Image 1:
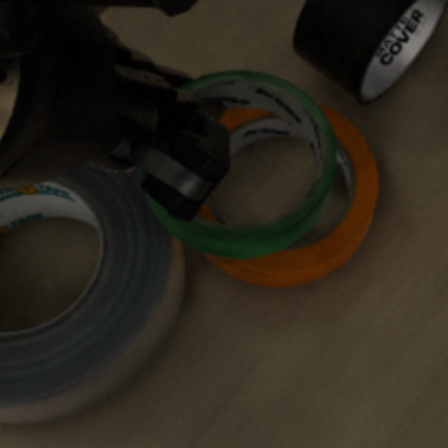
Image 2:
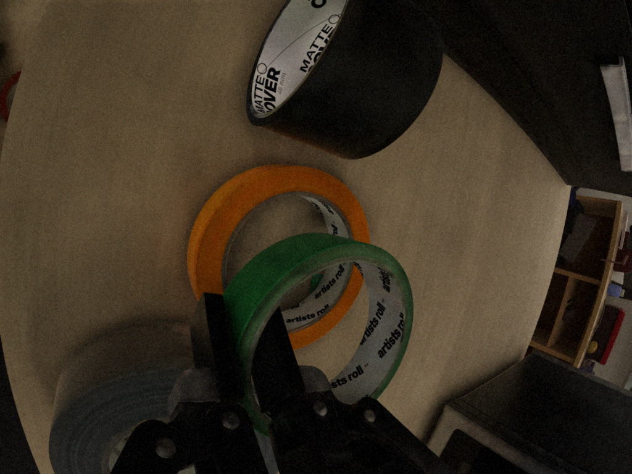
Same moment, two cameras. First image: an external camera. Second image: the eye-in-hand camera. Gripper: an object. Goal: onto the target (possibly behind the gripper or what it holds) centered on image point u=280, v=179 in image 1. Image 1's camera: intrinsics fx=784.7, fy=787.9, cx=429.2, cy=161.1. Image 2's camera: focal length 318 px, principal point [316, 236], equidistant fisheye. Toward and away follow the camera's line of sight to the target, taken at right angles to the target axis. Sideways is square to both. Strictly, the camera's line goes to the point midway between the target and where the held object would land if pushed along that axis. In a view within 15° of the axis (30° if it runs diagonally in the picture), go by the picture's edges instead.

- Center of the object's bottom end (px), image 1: [241, 173]
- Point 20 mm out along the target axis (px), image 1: [280, 163]
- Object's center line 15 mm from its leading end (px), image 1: [240, 159]
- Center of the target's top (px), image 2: [294, 266]
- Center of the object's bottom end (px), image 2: [305, 330]
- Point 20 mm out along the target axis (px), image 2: [314, 278]
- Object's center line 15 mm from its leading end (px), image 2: [324, 344]
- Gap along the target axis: 33.3 mm
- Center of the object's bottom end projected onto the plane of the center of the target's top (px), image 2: [275, 302]
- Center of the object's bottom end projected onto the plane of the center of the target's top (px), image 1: [244, 199]
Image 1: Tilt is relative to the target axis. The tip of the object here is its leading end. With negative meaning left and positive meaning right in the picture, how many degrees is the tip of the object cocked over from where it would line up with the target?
-3.1°
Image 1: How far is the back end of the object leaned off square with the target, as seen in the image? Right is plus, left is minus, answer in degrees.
3.1°
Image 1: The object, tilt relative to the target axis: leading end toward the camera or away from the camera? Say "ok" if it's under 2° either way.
ok
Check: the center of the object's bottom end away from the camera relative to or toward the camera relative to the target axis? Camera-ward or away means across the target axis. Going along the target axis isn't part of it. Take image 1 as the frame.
Toward
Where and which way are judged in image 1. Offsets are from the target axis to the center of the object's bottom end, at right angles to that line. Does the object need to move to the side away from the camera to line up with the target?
Yes
